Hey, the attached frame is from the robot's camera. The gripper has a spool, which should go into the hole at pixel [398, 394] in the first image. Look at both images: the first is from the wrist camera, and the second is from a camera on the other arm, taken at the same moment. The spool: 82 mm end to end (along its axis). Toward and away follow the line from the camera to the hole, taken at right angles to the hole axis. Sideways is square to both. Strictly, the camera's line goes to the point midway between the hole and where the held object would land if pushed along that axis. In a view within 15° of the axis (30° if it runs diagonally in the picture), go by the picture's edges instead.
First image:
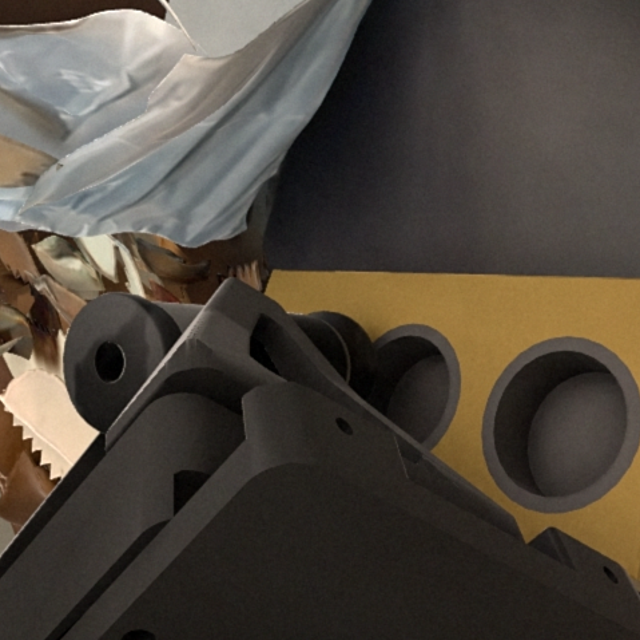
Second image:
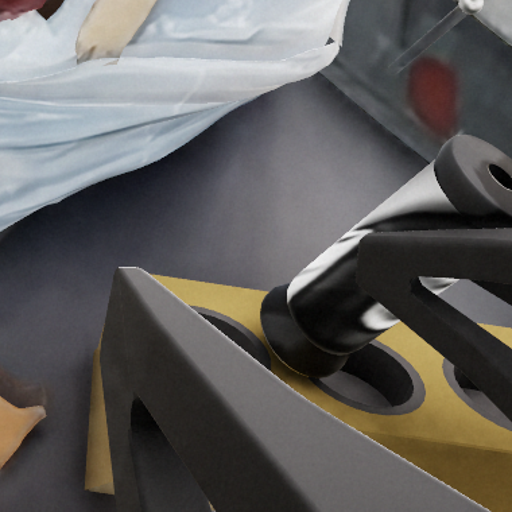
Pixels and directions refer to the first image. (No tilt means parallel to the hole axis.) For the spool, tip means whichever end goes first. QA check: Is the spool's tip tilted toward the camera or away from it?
The tip is tilted 19.6° away from the camera.
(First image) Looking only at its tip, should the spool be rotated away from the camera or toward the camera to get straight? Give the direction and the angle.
Toward the camera, 19.6°
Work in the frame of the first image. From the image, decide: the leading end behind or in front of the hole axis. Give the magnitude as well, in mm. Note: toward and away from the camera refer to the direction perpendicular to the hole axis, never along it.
behind, 19.5 mm
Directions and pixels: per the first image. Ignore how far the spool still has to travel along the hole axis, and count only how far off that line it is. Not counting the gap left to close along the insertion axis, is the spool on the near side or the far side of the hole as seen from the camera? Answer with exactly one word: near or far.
far
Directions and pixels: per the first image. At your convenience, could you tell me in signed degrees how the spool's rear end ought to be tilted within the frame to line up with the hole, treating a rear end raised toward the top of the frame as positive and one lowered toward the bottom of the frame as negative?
+13.4°
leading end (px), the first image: (332, 366)
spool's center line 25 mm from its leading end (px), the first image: (279, 366)
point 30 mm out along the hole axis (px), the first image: (317, 352)
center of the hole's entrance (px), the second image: (357, 368)
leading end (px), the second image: (297, 335)
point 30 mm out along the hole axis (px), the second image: (391, 289)
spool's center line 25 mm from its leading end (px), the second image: (351, 294)
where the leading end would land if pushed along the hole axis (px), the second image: (290, 352)
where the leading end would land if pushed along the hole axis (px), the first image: (349, 375)
